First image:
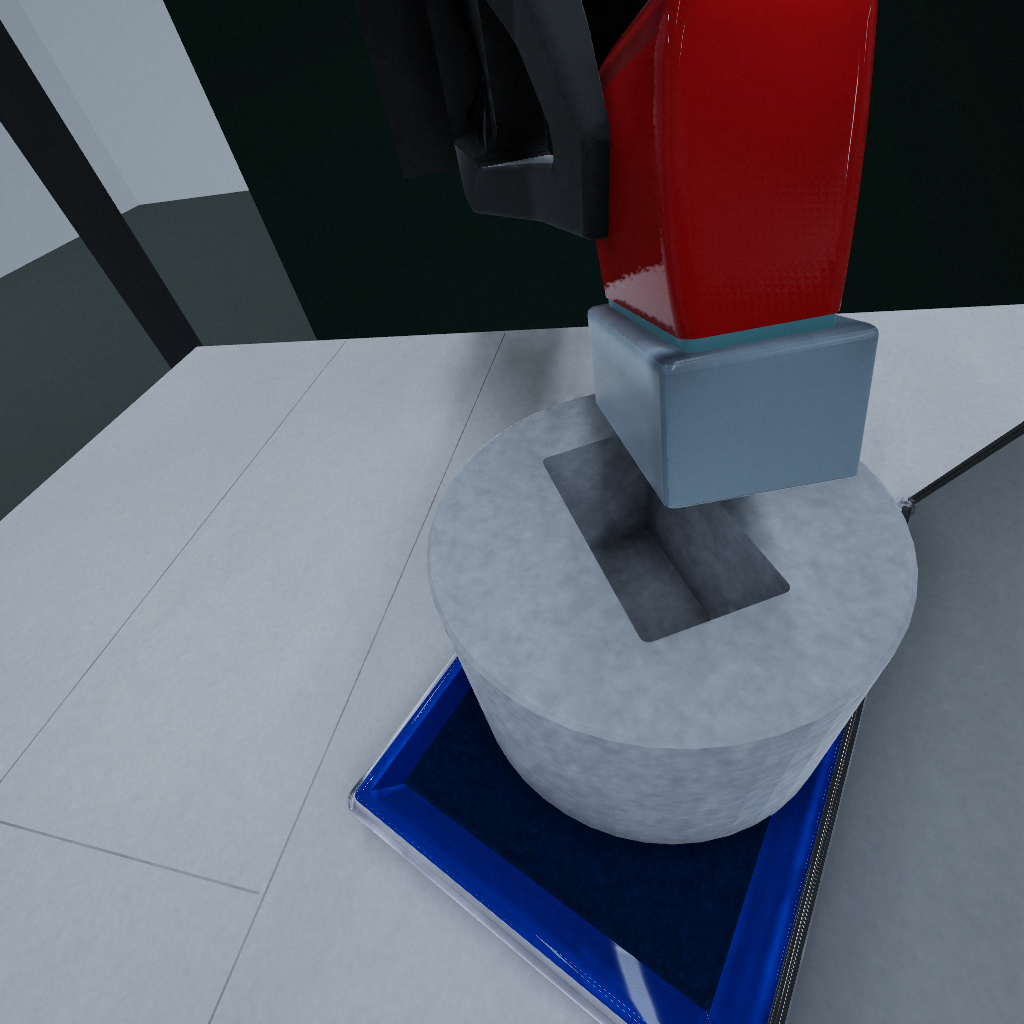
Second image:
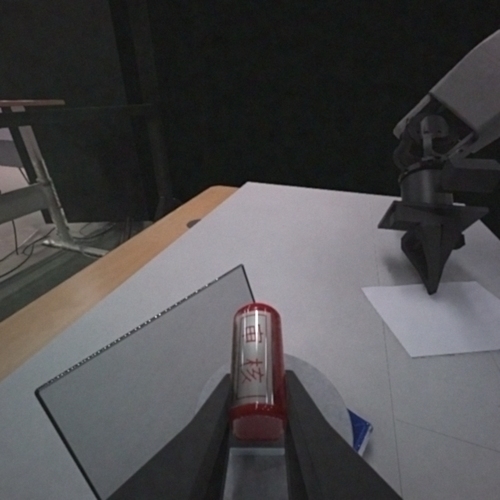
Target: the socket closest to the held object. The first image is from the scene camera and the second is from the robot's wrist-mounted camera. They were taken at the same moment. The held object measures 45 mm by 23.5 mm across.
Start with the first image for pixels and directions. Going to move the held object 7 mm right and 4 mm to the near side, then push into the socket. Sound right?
Not yet. That move goes the wrong way. Swing the held object's rear end 5 deg right and 16 deg to the near side, pivoting on its leading end. Roll it 11 deg counterclockwise, as seen from its rear end. Shift the held object 7 mm left and 4 mm to the near side. Then guide it straight in.
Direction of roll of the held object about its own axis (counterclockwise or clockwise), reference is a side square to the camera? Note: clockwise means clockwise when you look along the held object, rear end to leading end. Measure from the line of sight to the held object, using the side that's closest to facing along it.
Counterclockwise
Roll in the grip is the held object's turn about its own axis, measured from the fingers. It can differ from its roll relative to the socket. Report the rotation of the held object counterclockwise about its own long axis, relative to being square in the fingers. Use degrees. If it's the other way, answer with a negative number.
3
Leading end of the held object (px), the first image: (696,430)
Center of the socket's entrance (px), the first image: (647,514)
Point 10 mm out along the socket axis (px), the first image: (648,472)
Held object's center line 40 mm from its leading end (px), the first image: (695,123)
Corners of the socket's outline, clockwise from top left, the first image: (540,459), (650,424), (794,589), (643,645)
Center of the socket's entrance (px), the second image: (271,413)
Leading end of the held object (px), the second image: (256,397)
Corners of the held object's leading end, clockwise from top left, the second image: (234,351), (278,351), (284,455), (229,454)
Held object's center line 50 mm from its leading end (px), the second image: (257,354)
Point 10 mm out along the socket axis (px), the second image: (272,402)
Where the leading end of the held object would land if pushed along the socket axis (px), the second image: (256,416)
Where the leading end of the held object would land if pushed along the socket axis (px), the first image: (689,501)
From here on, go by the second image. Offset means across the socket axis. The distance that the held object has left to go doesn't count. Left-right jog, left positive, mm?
-8 mm
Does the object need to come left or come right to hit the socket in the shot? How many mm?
Right, 8 mm
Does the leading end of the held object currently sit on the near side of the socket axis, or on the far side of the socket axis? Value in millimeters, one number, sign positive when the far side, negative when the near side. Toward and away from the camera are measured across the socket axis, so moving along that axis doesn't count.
-2
